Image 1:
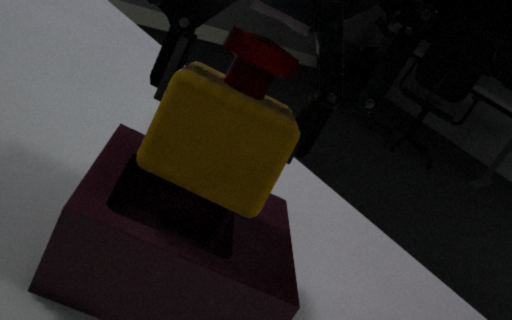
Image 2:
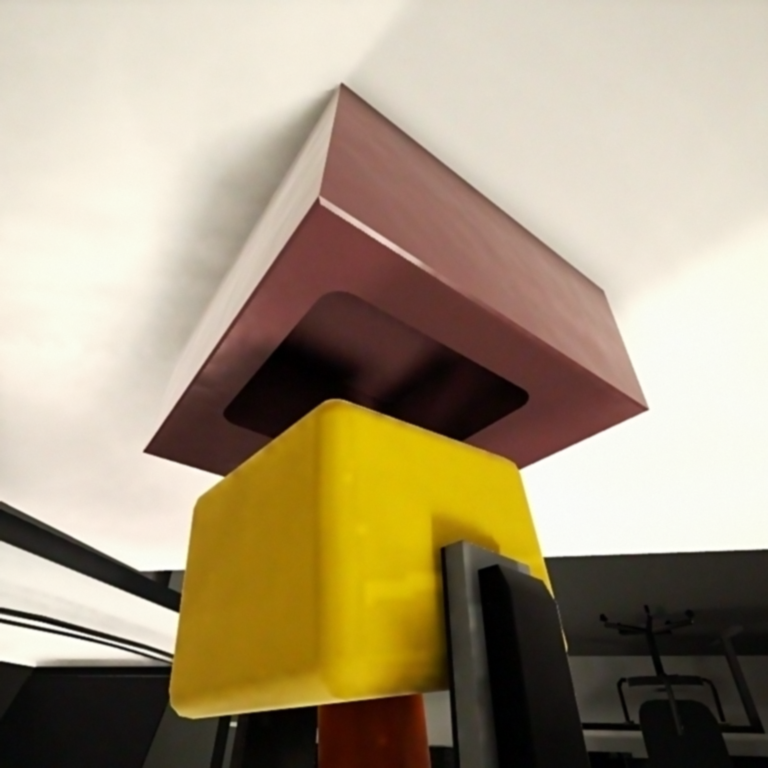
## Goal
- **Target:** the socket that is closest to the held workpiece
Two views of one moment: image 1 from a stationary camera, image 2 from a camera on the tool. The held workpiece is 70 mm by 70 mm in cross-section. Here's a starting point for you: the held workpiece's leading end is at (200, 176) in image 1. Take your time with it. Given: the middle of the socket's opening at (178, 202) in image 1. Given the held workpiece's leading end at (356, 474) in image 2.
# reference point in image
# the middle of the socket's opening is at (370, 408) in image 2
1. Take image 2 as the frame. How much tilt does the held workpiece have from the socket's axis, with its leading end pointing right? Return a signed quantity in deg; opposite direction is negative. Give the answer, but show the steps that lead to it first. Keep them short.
Leading end at (356, 474)
50 mm back along its center line: (368, 673)
If it were straight, that would be at (342, 673)
The difference has a component of 26.2 px right
At about 4.32 px/mm, that's 26.2 / 4.32 = 6.1 mm
Its rear end leans asin(6.1 / 50) = 7° that way, so its leading end points left
Final answer: -7

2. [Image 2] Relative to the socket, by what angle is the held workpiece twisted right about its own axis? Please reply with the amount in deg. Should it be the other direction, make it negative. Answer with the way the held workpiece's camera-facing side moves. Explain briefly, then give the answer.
Across its leading end, its midline runs from (254, 449) to (432, 493)
Matched to the socket, that would run from (249, 453) to (438, 490)
So it's rolled about 5° right
Final answer: 5

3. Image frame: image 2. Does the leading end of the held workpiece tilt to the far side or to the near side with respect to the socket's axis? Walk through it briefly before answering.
If it were straight, the held workpiece would be seen about 63° from end-on
It's seen about 67° from end-on
Its rear end leans 67 - 63 = 4° to the far side, so its leading end points to the near side
Final answer: Near side

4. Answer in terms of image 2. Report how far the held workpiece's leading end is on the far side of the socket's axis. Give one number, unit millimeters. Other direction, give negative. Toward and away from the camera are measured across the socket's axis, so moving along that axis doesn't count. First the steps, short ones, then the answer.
Image 2: leading end at (356, 474), socket at (370, 408)
Image 1: leading end at (200, 176), socket at (178, 202)
Let g be the gap along the axis, d the offset away from image 2's camera, and s the offset to the right in image 2
s ≈ -3.1 mm
In image 2 it looks 19.6 mm out along the axis: 0.82 g + 0.57 d + 0.01 s = 19.6
In image 1 it looks 4.6 mm across the axis (right is positive): 0.78 d - 0.63 s = 4.6
Solving: g = 21.6 mm, d = 3.4 mm
Final answer: 3.4
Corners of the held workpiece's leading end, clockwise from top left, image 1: (158, 139), (252, 183), (251, 221), (134, 167)
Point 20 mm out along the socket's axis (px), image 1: (192, 174)
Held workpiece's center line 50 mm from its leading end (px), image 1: (239, 98)
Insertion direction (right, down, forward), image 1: [-0.46, 0.81, 0.36]
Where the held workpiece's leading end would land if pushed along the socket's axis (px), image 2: (360, 413)
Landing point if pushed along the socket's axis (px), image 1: (185, 205)

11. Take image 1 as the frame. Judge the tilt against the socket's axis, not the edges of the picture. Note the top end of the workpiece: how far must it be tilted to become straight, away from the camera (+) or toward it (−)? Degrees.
-8°
